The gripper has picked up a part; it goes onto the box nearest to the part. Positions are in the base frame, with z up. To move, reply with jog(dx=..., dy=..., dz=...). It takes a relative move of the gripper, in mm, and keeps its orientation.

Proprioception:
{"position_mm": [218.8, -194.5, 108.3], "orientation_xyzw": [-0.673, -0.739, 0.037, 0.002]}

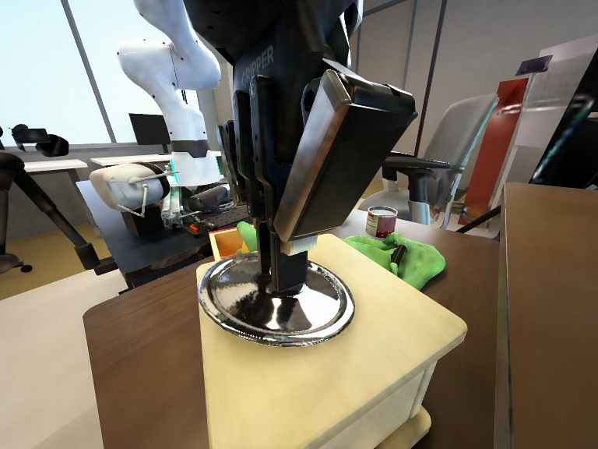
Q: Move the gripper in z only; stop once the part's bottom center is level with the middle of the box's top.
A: jog(dx=0.0, dy=0.0, dz=-14.5)
